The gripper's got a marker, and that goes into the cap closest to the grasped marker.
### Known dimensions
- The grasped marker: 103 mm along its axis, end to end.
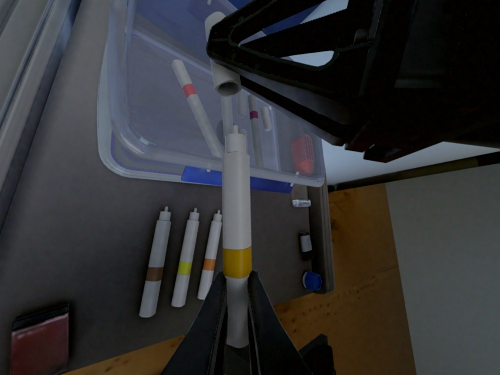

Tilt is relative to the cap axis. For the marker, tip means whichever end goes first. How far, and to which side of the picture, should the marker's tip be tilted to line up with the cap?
8° to the left

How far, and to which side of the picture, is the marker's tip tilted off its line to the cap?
8° to the right

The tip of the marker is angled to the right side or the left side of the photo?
It is angled to the right side.
